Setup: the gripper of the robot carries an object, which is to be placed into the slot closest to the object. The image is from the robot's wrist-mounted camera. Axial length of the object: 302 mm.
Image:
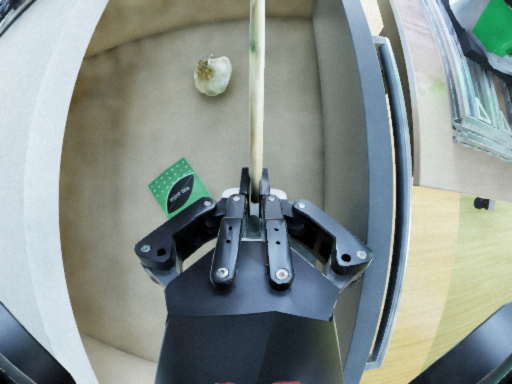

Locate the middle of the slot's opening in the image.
(253, 223)
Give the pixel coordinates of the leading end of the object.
(255, 199)
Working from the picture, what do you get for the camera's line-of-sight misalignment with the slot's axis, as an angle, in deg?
55°
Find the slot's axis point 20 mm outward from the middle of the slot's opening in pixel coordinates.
(252, 202)
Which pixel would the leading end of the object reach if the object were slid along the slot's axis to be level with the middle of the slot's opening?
(256, 220)
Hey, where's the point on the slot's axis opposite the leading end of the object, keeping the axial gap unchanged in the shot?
(252, 202)
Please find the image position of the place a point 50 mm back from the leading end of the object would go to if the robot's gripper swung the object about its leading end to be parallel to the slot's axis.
(251, 137)
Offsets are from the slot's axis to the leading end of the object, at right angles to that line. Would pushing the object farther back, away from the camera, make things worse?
Yes
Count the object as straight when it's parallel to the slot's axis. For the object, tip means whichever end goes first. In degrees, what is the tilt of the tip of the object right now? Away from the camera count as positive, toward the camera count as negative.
-8°
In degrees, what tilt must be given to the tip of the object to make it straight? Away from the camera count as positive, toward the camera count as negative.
+8°
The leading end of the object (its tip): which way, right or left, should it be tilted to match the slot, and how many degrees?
Right, 4°
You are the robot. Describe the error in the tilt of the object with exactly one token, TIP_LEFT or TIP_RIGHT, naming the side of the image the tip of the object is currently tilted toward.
TIP_LEFT
